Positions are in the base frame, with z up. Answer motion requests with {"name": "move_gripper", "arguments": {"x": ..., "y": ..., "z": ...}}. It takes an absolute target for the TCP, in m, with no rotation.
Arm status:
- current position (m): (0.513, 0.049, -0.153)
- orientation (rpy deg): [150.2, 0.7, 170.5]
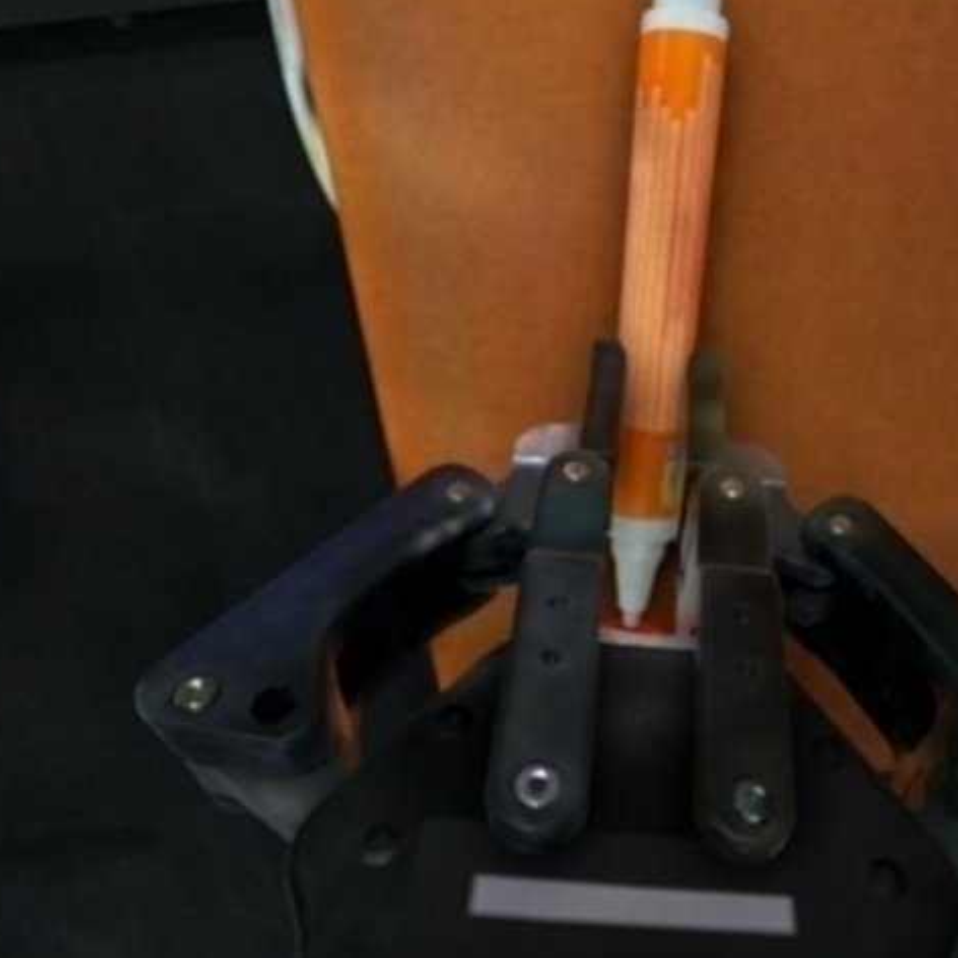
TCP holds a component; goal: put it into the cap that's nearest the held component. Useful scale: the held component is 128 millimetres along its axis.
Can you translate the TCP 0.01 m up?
{"name": "move_gripper", "arguments": {"x": 0.513, "y": 0.049, "z": -0.143}}
